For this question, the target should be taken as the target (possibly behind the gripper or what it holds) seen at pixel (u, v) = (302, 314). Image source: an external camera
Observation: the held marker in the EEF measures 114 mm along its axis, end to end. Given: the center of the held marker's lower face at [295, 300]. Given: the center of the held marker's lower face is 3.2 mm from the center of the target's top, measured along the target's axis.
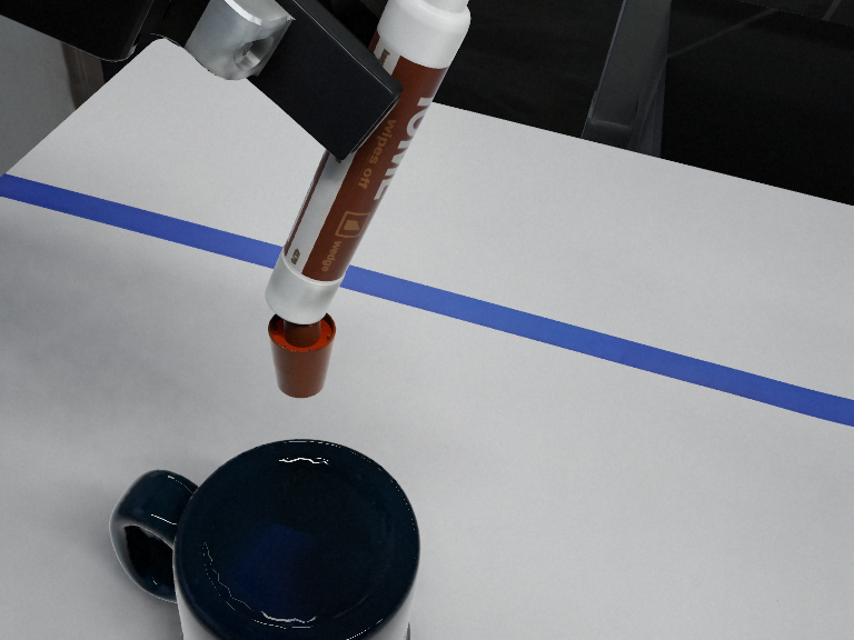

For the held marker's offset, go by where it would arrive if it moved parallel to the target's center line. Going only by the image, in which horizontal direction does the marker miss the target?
Leftward
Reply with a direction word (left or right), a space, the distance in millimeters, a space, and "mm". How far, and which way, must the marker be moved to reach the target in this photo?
right 2 mm
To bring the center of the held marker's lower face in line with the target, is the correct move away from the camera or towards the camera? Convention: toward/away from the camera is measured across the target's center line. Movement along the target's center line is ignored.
Towards
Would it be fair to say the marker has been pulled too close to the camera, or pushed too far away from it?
pushed
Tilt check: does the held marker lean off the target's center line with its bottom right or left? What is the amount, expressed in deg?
Left, 17.4°
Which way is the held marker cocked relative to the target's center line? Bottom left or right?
Left
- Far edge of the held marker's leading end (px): [296, 278]
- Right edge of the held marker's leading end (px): [326, 308]
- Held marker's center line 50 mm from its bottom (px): [361, 159]
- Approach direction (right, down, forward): [-0.12, 0.70, 0.71]
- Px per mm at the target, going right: 3.6
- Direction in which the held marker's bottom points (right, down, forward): [-0.41, 0.66, 0.63]
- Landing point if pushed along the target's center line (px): [295, 309]
